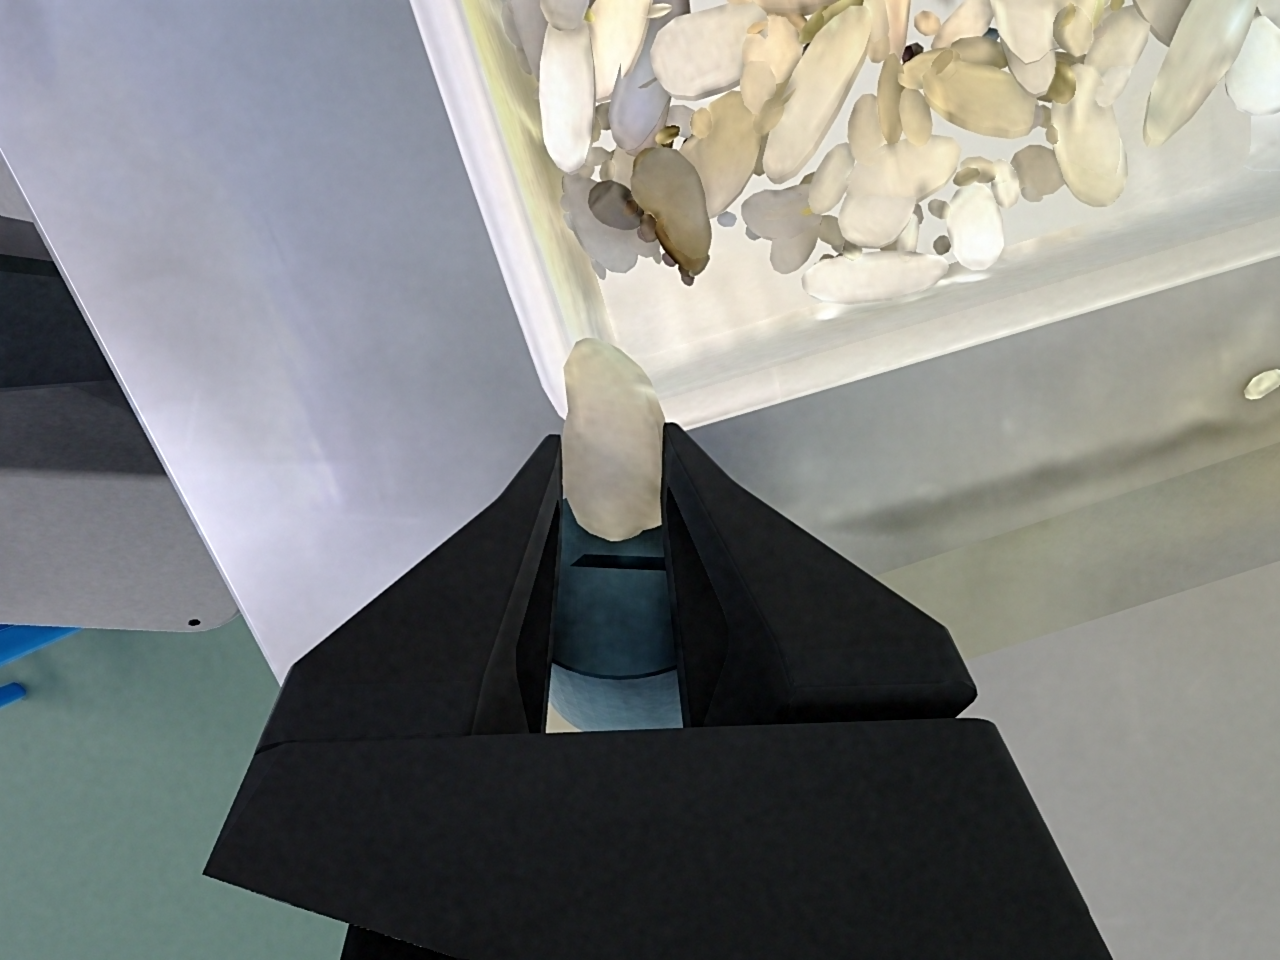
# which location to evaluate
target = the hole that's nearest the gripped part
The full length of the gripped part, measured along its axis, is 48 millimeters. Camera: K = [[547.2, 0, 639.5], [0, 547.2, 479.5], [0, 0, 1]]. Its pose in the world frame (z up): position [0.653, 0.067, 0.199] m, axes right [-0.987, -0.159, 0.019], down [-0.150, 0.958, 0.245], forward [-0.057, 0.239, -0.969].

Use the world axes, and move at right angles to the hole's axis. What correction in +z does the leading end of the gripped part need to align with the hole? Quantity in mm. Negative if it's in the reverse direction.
4.4
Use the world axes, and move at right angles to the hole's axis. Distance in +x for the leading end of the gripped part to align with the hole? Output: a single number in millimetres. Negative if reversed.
-1.3
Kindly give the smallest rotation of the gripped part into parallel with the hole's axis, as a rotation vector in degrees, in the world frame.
[-22, -6, 0]
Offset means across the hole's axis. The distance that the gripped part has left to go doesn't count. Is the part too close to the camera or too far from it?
Too far
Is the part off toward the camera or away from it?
away
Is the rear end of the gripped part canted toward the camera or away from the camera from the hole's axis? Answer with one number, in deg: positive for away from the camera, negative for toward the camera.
22
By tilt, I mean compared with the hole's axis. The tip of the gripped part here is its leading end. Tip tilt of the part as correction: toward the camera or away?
As correction, the tip should be tilted 22° away from the camera.
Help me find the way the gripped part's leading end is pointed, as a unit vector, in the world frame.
[-0.25, 0.96, -0.12]
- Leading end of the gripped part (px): (622, 540)
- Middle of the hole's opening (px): (627, 562)
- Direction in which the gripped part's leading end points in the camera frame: [0.09, 0.93, 0.36]
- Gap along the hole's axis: 2.3 mm
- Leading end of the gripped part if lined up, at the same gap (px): (626, 556)
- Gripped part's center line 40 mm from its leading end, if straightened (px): (603, 405)
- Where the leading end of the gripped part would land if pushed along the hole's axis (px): (623, 546)
